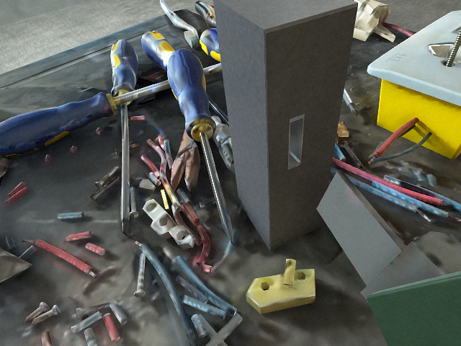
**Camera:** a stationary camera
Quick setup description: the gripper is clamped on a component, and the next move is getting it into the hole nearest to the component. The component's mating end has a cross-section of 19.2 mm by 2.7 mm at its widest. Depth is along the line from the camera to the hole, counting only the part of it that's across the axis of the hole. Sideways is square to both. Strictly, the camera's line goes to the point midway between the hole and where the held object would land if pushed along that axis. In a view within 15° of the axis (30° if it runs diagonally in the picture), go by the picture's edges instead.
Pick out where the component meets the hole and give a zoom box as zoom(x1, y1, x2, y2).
zoom(191, 76, 461, 346)
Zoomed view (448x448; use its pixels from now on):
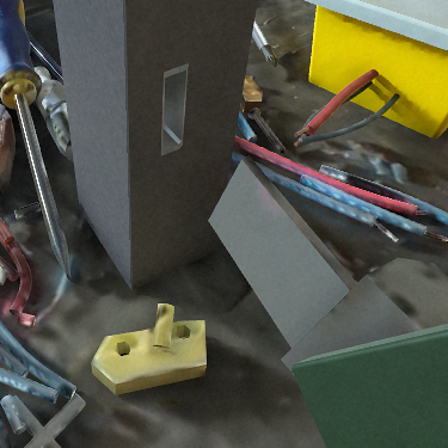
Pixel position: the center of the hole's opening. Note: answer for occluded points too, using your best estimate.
(173, 112)
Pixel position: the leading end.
(226, 188)
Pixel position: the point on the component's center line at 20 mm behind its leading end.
(289, 268)
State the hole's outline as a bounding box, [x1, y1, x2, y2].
[162, 71, 186, 150]
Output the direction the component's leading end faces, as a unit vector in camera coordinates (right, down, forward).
[-0.39, -0.69, 0.61]
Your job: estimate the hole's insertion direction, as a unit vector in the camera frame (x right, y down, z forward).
[-0.41, -0.61, 0.67]
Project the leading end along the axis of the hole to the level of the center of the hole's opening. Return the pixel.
(166, 125)
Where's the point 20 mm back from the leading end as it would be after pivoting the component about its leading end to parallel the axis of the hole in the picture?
(295, 261)
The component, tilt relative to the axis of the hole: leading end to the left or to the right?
Right
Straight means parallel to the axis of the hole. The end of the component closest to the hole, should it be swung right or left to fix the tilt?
It should be swung left.
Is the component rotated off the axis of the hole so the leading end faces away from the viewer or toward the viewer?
Toward
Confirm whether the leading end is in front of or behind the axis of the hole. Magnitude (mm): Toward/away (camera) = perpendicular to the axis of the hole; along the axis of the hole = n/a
Behind, 1.5 mm
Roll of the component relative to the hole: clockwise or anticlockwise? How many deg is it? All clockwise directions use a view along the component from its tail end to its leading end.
Clockwise, 14 deg
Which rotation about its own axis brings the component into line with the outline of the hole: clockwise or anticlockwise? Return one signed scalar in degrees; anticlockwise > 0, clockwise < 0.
14
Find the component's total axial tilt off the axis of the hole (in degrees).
6 deg
